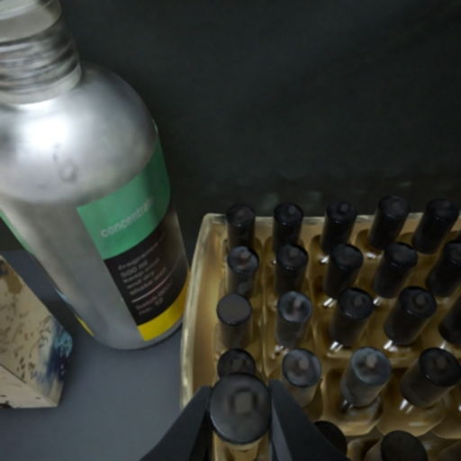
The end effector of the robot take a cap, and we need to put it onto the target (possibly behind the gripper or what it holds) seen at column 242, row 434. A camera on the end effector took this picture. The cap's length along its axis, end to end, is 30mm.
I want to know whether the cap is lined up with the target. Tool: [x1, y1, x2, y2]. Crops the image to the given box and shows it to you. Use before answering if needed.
[150, 331, 280, 461]
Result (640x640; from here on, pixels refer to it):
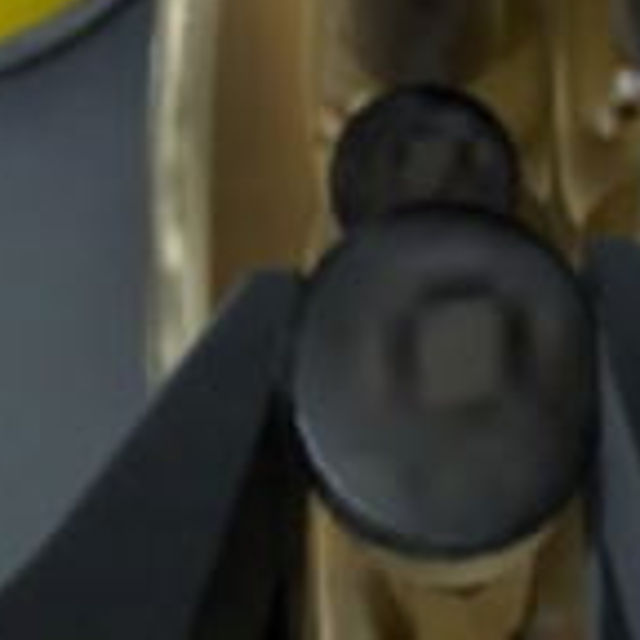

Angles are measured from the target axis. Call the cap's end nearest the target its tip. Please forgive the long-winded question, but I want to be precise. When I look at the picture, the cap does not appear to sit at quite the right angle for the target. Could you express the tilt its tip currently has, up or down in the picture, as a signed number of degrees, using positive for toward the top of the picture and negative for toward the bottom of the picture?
+8°

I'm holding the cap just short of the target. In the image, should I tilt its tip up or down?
Down

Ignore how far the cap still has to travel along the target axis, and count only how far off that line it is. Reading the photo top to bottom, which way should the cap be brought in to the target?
Toward the top
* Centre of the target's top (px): (454, 508)
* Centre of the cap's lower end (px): (446, 436)
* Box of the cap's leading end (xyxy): [313, 295, 580, 588]
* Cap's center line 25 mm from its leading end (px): (444, 382)
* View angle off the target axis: 12°
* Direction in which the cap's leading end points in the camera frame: [0.03, 0.51, 0.86]

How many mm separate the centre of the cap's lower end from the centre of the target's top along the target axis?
Hard to tell when looking along the axis: roughly 27 to 44 mm. A side view would settle it.
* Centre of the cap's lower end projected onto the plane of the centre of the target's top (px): (459, 560)
